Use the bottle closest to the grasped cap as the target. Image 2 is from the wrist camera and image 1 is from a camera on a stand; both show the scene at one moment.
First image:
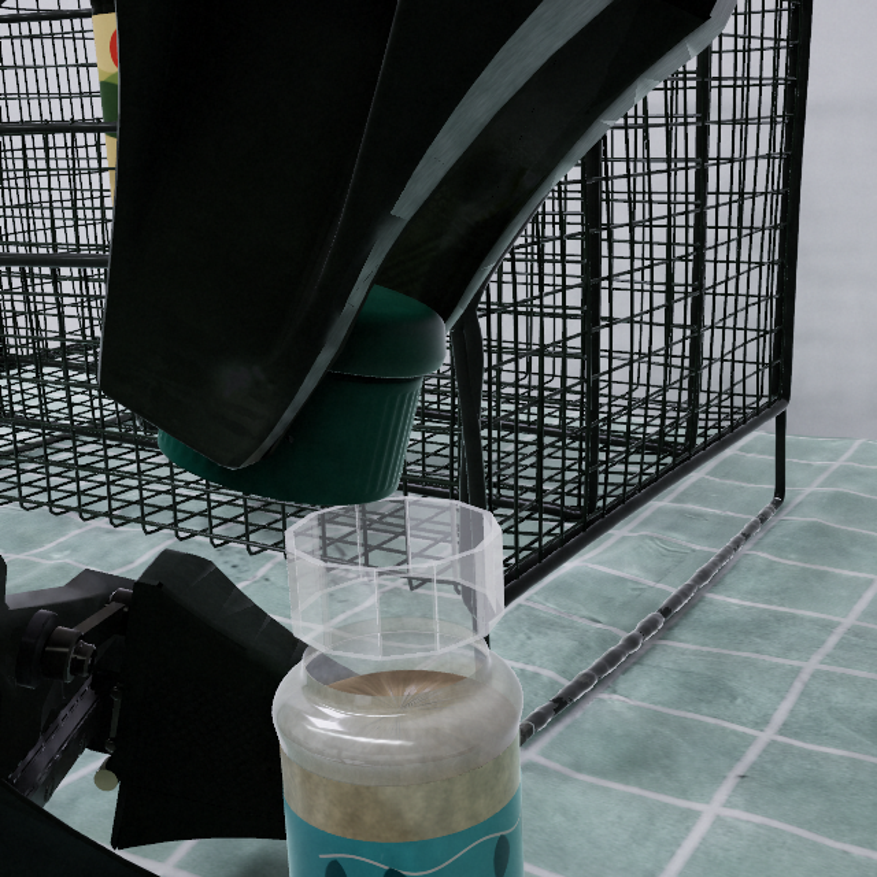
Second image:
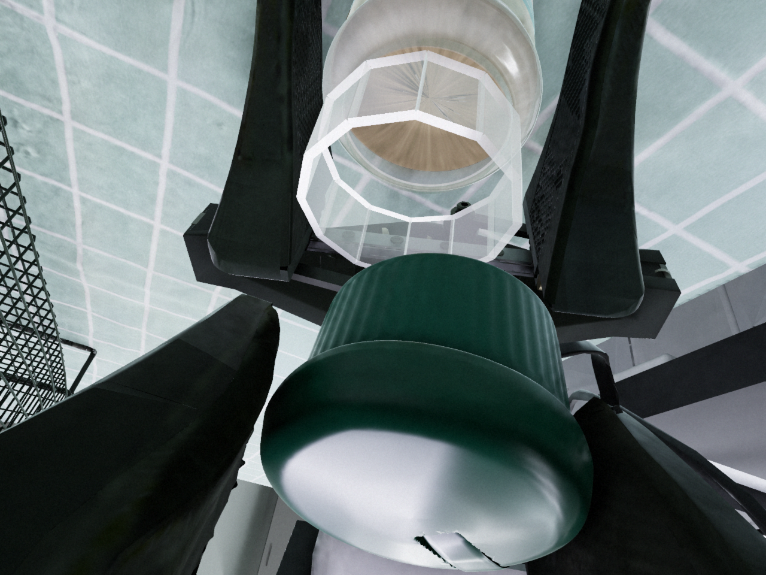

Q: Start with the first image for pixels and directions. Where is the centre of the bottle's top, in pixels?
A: (391, 530)
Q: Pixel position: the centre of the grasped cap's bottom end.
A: (279, 461)
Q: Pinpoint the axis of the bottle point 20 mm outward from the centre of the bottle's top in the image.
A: (384, 394)
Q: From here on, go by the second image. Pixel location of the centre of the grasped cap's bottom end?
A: (436, 345)
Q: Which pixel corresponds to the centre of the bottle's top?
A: (406, 211)
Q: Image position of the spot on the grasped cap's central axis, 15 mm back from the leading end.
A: (425, 433)
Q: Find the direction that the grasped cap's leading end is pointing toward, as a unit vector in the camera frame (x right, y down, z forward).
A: [0.18, -0.62, 0.76]
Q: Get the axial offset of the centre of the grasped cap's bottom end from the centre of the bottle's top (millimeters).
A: 12.4
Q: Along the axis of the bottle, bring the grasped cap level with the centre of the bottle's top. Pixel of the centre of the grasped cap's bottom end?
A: (443, 277)
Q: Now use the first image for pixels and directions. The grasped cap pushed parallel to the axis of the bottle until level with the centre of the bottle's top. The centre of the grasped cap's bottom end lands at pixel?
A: (285, 546)
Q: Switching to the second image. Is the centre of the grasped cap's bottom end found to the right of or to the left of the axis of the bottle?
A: Right
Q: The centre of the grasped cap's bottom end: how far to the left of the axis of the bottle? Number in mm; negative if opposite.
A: -6.8
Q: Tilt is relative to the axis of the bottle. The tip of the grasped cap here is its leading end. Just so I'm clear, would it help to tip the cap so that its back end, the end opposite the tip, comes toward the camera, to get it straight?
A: No
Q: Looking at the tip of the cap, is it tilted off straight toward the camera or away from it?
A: Away
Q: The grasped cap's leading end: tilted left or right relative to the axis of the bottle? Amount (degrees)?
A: 2 degrees right
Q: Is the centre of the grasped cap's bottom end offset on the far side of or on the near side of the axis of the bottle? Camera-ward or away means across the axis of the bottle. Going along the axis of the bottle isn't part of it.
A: Far side
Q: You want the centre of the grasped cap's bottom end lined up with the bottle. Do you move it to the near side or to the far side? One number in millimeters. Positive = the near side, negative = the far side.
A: 13.9
